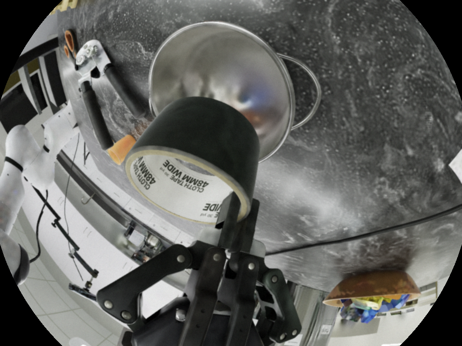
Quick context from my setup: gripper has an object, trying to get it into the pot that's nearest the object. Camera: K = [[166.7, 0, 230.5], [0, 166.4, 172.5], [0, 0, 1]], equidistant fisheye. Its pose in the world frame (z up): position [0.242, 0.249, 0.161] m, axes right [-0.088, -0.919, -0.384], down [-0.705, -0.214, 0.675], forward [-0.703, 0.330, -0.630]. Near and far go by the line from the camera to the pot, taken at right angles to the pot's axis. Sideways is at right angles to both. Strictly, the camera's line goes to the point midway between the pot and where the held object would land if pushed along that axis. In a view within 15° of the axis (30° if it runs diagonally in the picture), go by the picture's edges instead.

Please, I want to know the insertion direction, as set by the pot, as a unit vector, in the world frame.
[0.00, 0.00, -1.00]
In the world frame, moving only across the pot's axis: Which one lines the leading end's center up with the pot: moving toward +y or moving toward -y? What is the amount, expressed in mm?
-y, 3.1 mm
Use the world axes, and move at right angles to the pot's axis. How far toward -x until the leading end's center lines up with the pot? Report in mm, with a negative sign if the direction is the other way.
-30.6
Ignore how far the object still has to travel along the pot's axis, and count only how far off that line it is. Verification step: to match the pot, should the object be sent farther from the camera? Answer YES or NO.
NO
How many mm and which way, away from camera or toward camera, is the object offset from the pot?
22.9 mm away from the camera.
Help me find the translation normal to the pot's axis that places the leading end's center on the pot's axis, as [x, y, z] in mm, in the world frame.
[30.6, -3.1, 0.0]
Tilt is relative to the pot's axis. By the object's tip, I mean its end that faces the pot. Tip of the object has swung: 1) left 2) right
1
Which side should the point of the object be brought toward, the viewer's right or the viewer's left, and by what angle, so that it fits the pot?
The viewer's right, 11.3°
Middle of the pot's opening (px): (207, 105)
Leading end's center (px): (204, 145)
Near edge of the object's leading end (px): (241, 113)
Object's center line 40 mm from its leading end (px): (186, 186)
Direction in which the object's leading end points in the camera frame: [0.20, -0.77, 0.61]
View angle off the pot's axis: 38.3°
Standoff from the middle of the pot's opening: 9.6 mm
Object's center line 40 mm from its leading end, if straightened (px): (175, 180)
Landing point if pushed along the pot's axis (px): (210, 139)
